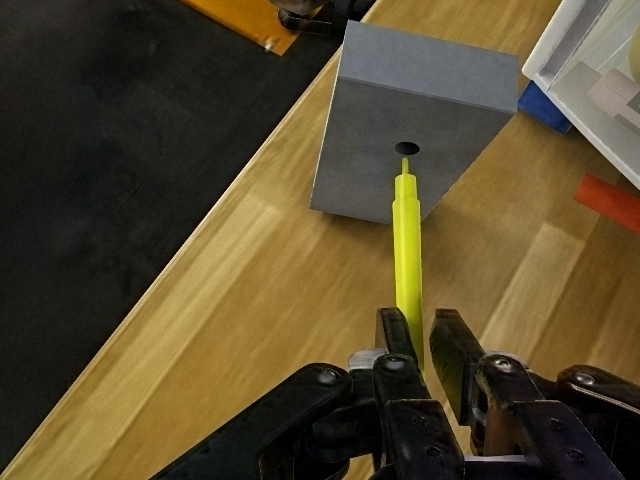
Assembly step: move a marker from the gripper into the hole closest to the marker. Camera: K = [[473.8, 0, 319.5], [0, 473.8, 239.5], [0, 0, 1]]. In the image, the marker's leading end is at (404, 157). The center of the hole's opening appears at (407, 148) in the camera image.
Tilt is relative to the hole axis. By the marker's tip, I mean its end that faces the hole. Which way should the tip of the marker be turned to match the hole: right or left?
Right
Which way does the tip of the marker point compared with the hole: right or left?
Left
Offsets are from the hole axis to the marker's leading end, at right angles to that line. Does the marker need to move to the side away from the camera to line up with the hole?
Yes
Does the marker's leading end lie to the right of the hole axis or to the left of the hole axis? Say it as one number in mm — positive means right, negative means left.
0
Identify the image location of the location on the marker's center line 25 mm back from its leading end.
(406, 213)
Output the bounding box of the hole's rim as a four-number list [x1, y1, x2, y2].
[394, 141, 419, 155]
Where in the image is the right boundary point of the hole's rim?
(419, 149)
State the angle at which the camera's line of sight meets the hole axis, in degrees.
59
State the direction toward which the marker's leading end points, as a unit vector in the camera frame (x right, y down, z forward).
[0.03, -0.94, 0.34]
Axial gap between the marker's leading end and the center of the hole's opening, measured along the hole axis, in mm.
7 mm
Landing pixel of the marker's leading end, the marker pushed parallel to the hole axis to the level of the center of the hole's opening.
(406, 143)
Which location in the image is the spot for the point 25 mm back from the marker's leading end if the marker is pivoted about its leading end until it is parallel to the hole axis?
(398, 212)
